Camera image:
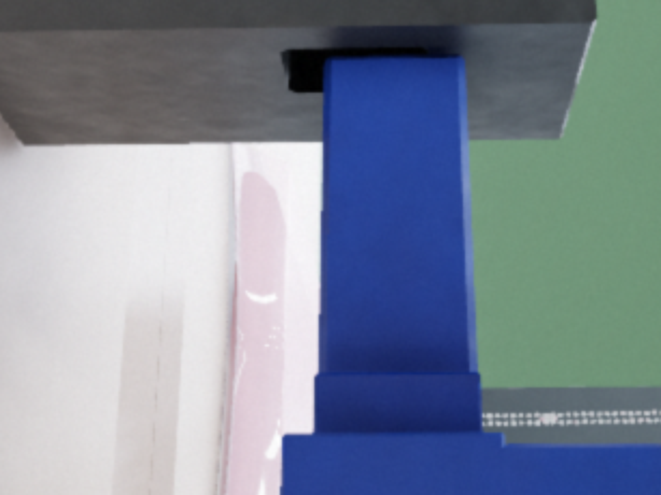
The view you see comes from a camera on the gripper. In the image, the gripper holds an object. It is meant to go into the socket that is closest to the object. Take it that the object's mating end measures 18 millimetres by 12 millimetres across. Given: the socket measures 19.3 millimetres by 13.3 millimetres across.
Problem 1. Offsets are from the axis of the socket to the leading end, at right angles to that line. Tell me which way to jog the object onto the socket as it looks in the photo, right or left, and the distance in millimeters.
Left, 5.1 millimeters
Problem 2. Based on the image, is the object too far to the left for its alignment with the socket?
No
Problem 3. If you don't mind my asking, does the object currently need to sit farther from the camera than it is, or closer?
farther
